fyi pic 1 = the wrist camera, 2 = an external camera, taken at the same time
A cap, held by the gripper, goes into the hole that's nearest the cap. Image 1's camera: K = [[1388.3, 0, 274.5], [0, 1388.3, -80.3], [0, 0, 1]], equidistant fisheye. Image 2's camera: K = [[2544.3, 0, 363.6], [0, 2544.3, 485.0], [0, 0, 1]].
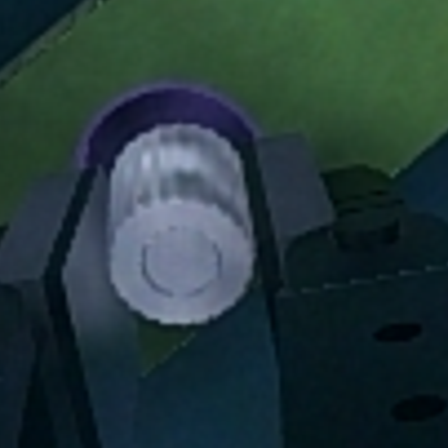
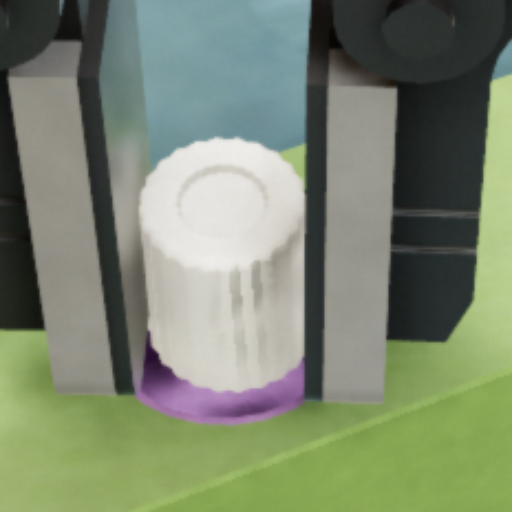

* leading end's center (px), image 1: (180, 187)
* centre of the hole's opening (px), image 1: (172, 181)
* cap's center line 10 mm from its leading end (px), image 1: (180, 227)
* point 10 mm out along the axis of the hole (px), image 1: (171, 204)
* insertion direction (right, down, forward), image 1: [-0.06, -0.05, 1.00]
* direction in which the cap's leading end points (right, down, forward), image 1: [-0.06, -0.22, 0.97]
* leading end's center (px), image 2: (233, 324)
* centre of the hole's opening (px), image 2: (225, 334)
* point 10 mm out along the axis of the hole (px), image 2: (223, 254)
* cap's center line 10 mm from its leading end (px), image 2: (227, 257)
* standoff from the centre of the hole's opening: 0.0018 m
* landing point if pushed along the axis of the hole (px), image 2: (233, 338)
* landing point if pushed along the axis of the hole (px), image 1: (180, 183)
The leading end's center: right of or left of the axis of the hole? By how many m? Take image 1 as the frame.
0.0008 m right
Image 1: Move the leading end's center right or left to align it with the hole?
left
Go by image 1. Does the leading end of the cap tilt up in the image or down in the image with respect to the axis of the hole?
up
